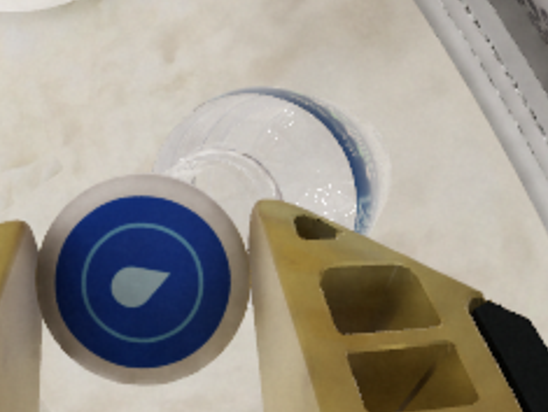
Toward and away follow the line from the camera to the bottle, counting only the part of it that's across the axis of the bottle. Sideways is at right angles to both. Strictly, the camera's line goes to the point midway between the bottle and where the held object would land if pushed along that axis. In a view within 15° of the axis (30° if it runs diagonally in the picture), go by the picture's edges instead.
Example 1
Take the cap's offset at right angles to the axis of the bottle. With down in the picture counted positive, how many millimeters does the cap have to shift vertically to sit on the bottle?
-4 mm

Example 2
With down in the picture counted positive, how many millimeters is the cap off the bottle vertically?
4 mm

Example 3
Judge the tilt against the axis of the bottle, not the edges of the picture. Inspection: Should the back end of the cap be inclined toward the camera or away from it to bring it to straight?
The back end should be inclined 22° away from the camera.

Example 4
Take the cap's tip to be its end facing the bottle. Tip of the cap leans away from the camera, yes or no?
Yes

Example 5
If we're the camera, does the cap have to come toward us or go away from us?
away from us

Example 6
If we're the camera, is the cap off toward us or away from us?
toward us
